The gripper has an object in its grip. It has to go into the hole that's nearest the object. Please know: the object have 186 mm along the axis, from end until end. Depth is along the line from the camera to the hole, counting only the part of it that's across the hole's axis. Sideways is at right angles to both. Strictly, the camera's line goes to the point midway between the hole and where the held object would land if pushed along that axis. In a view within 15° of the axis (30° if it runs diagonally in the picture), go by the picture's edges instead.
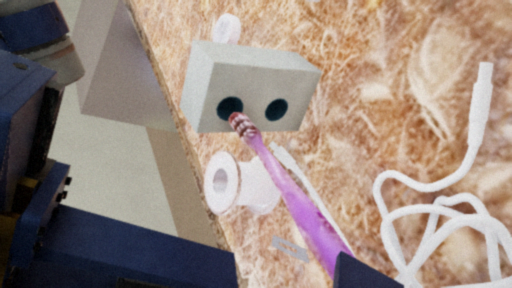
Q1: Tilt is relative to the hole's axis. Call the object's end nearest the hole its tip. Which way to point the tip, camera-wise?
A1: Toward the camera.
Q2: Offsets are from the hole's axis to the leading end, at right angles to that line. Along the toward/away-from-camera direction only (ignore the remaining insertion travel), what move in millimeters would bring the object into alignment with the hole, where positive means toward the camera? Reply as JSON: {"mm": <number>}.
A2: {"mm": 5}
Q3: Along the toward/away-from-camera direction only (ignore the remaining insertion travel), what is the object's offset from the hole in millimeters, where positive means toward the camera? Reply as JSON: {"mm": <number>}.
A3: {"mm": -5}
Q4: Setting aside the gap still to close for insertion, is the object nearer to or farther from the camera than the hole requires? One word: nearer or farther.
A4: farther
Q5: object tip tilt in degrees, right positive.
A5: 2
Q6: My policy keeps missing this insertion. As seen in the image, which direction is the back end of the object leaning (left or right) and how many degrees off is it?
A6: Left, 2 degrees
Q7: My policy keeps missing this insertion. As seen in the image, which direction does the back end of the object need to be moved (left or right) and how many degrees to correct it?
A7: Right, 2 degrees
